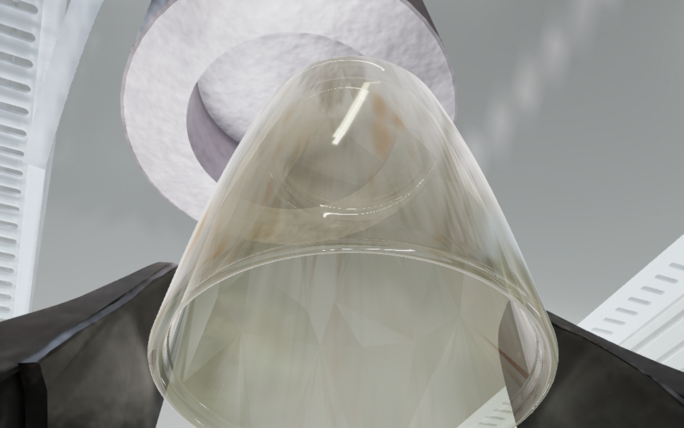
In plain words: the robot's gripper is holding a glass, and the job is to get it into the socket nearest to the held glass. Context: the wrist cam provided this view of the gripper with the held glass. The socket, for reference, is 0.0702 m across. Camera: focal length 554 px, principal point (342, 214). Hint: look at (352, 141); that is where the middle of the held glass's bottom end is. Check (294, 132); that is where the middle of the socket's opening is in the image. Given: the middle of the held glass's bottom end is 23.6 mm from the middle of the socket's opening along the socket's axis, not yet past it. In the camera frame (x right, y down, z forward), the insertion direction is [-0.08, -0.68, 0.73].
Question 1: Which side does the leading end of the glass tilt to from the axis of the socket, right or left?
Right
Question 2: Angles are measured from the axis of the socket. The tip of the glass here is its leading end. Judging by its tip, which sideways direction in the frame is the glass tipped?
Right
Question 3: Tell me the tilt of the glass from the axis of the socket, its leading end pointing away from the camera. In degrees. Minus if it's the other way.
1.2
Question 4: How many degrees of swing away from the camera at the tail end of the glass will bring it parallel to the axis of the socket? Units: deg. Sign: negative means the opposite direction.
1.2
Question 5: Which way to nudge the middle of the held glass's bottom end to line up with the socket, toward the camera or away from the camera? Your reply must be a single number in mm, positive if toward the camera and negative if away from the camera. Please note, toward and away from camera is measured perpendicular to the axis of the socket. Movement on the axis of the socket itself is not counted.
-11.3
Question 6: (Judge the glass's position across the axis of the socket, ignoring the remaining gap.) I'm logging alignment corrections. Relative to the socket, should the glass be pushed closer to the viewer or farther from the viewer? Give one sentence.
It should be pushed farther from the viewer.
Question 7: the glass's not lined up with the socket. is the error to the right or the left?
to the right
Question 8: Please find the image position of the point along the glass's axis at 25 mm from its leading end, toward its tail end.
(352, 197)
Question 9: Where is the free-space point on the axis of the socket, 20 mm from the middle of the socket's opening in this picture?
(295, 169)
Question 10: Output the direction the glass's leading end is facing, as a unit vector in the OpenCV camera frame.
[0.01, -0.67, 0.74]
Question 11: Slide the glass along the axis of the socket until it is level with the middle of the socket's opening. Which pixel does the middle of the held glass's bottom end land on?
(345, 97)
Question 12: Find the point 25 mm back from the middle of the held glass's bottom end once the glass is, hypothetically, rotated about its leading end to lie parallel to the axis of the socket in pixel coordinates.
(361, 198)
